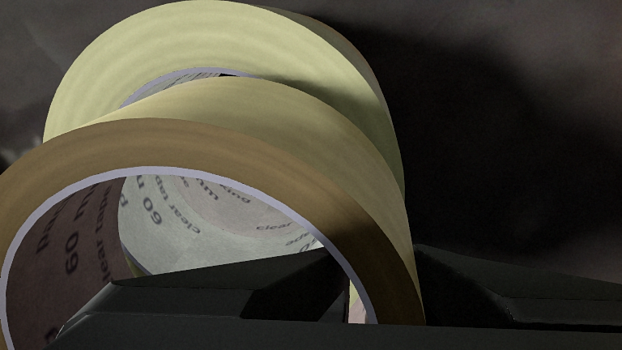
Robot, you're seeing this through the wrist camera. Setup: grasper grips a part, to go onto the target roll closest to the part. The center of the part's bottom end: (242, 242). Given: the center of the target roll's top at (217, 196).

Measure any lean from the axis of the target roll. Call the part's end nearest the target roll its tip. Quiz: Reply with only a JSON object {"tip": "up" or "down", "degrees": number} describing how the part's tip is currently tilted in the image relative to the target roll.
{"tip": "up", "degrees": 2.4}
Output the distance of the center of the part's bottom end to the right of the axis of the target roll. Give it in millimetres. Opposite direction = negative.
9.3
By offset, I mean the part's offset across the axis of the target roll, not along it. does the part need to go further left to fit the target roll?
yes
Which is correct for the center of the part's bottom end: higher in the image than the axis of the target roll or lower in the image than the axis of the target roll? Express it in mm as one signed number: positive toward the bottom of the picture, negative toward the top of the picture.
10.9
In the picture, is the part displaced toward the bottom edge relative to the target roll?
Yes
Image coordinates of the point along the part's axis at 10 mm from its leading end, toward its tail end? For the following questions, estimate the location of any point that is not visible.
(233, 259)
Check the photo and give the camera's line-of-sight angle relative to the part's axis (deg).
32.1 degrees
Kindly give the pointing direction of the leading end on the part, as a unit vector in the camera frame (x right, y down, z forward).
[0.12, -0.35, 0.93]
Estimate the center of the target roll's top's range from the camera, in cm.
14.5 cm
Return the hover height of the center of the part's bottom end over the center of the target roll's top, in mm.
7.7 mm
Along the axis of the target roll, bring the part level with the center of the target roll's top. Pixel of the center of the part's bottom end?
(248, 231)
